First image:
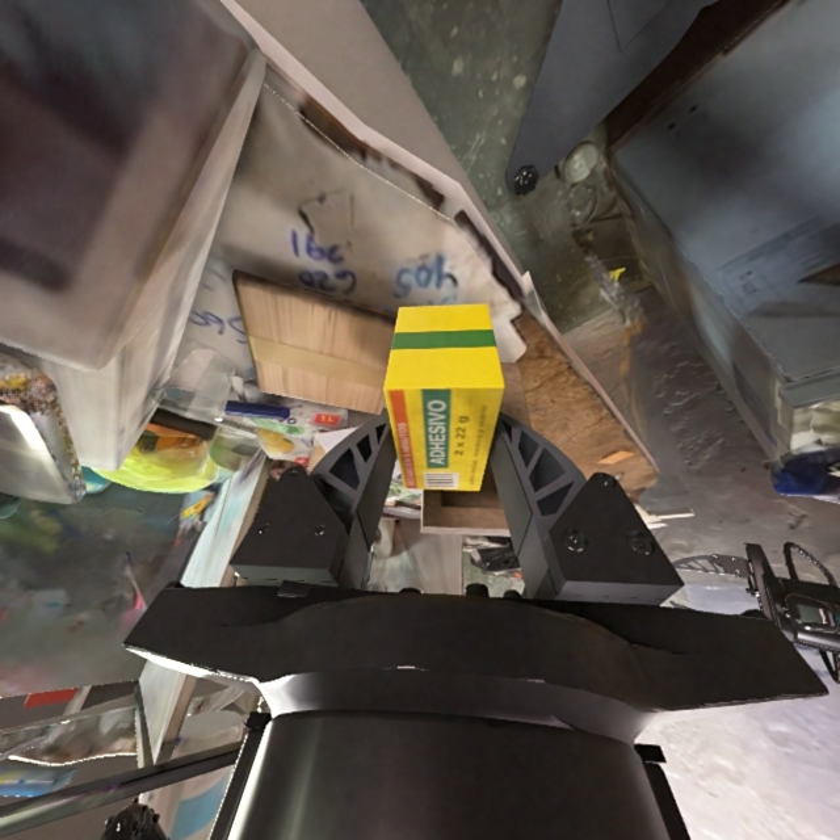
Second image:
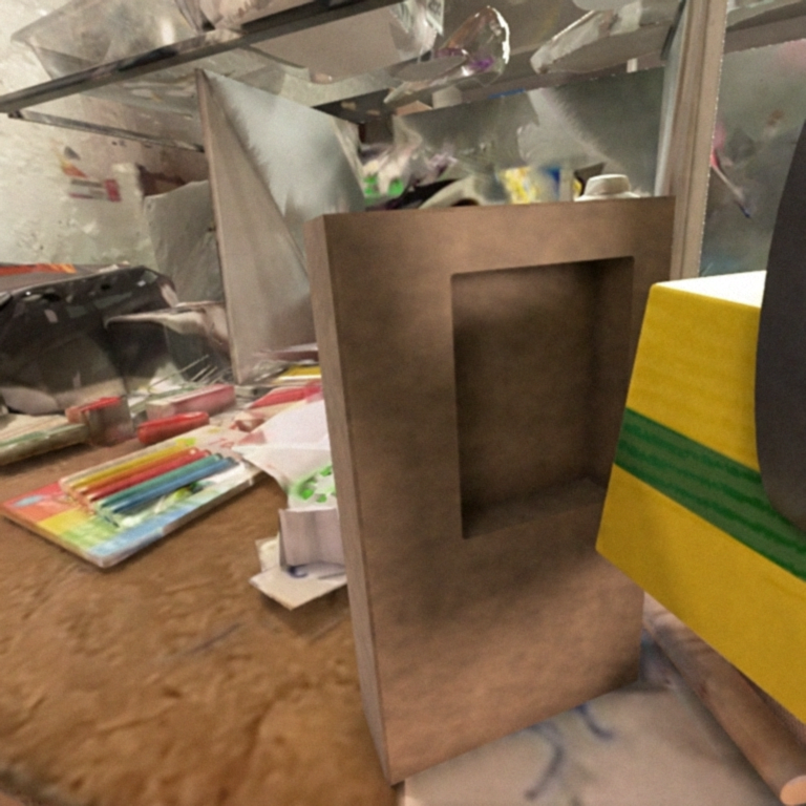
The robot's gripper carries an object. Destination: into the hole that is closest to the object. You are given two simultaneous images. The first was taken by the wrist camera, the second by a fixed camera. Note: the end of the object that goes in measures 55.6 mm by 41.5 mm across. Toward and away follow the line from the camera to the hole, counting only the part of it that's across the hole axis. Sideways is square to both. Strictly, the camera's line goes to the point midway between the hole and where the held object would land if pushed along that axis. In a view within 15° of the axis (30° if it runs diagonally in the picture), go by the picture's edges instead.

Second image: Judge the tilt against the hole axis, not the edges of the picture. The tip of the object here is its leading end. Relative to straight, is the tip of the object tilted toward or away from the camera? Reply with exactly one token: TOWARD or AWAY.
TOWARD
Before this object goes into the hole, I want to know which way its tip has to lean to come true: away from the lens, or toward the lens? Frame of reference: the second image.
Away from the lens
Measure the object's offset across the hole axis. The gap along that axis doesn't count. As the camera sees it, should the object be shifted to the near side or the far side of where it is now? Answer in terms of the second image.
the near side
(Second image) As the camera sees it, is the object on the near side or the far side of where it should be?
the far side
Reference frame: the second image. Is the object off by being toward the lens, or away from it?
Away from the lens, 21.2 mm.
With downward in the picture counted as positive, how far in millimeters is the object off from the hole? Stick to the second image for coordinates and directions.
-7.8 mm
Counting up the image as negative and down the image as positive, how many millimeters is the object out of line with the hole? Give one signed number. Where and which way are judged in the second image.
-7.8 mm
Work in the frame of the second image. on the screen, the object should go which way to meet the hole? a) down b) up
a
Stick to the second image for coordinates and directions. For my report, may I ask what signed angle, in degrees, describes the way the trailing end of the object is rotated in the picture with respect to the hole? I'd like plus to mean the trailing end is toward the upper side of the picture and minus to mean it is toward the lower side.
-5.4°
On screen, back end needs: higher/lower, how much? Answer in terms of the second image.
Higher, 5.4°
